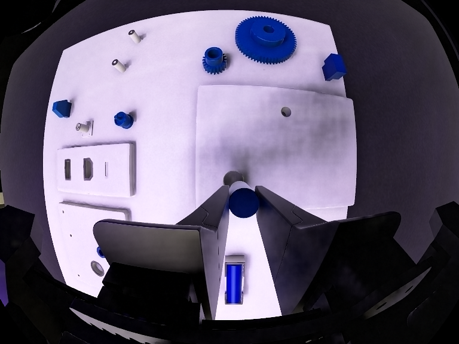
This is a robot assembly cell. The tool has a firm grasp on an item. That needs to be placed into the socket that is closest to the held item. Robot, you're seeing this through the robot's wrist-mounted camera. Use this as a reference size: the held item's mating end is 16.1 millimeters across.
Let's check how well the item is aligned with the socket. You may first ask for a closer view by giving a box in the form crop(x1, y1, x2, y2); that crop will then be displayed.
crop(180, 140, 280, 240)
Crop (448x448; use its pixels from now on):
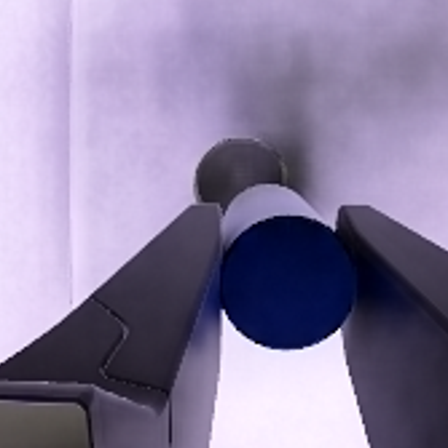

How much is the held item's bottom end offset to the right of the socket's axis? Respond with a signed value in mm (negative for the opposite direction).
4.5

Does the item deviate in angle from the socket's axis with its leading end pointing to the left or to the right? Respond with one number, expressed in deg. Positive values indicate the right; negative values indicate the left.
1

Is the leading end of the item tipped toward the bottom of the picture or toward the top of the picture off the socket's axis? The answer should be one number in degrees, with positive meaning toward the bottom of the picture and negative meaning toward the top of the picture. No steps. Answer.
1

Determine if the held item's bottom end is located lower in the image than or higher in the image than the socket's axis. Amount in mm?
7.5 mm lower
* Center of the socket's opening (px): (241, 185)
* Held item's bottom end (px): (268, 229)
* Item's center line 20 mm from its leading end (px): (274, 246)
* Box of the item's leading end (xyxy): [222, 184, 313, 274]
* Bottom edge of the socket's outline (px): (241, 232)
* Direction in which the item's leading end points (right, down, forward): [0.01, -0.02, 1.00]
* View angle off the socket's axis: 6 degrees

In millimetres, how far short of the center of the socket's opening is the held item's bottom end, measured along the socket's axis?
Can't tell exactly from nearly end-on: about 0 to 12 mm. A look from the side would settle it.
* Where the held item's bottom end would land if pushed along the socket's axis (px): (266, 226)
